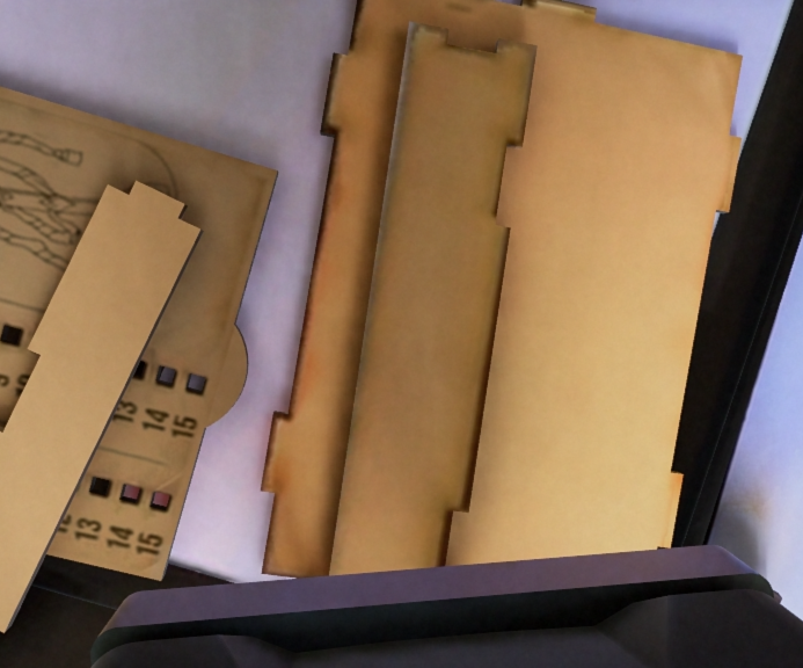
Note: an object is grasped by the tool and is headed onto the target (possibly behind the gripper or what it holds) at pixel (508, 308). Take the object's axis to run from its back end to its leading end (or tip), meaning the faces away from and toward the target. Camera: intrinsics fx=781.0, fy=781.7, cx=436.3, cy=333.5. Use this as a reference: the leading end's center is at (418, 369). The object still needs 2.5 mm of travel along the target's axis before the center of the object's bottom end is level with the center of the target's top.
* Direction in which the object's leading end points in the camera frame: [-0.09, -0.02, 1.00]
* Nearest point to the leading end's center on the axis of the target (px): (510, 308)
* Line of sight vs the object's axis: 5 degrees
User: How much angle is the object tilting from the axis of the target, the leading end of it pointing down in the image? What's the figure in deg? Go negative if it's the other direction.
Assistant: +1
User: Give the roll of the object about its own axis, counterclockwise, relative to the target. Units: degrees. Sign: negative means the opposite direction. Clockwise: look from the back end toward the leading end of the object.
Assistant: +1
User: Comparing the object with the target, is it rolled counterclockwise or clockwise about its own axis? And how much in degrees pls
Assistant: Counterclockwise, 1 degree
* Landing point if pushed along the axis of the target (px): (417, 368)
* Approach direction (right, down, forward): [-0.11, -0.04, 0.99]
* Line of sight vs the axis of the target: 12 degrees
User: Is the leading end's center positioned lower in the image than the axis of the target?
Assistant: Yes
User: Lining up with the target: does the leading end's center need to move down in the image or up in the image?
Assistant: Up
